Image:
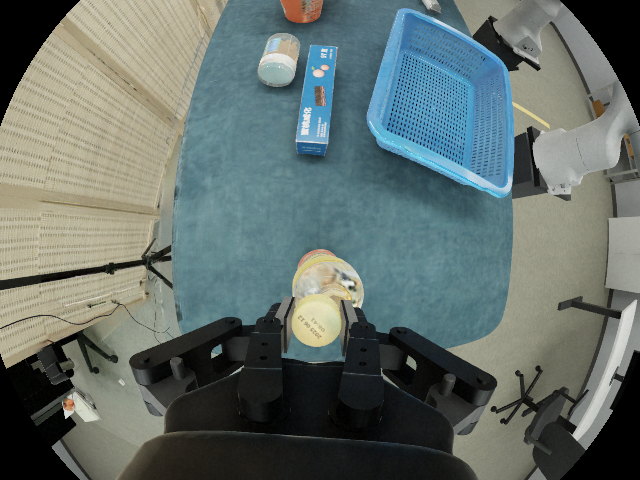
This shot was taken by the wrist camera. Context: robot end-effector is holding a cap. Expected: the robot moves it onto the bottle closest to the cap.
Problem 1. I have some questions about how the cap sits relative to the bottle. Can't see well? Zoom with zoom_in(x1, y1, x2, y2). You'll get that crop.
zoom_in(260, 270, 380, 390)
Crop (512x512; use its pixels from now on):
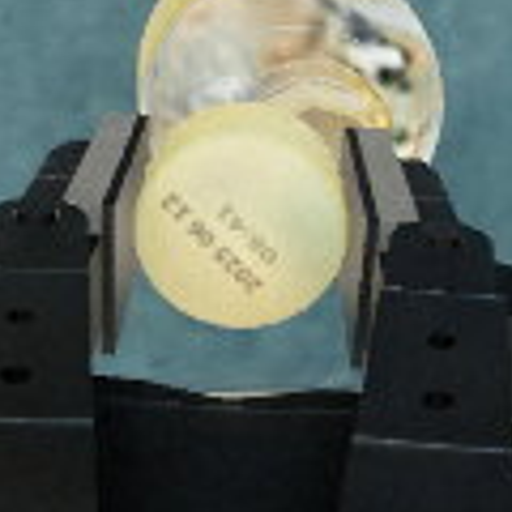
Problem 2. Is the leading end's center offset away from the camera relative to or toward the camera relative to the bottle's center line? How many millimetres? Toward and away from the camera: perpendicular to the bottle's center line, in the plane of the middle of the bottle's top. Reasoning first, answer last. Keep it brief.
Leading end at (242, 197), bottle at (317, 169)
Gap along the axis ≈ 15.9 mm
Pushed straight on, it lands at (239, 166)
Its miss has a component of 21.0 px toward the camera
Scale that way ≈ 5.53 px/mm
Offset = 21.0 / 5.53 = 3.8 mm
Final answer: toward, 3.8 mm
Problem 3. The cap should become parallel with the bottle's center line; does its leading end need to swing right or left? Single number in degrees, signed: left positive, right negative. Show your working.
Leading end at (242, 197)
10 mm back along its center line: (241, 219)
If it were straight, that would be at (245, 220)
The difference has a component of 4.2 px left
At about 6.93 px/mm, that's 4.2 / 6.93 = 0.6 mm
Its tail end leans asin(0.6 / 10) = 3° that way, so its leading end points right
Final answer: 3
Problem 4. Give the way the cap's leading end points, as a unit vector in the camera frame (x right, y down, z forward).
[0.01, 0.00, 1.00]
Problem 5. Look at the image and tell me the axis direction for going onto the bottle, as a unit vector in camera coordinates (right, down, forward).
[-0.05, -0.01, 1.00]
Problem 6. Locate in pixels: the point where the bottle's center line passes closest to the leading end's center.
(329, 199)
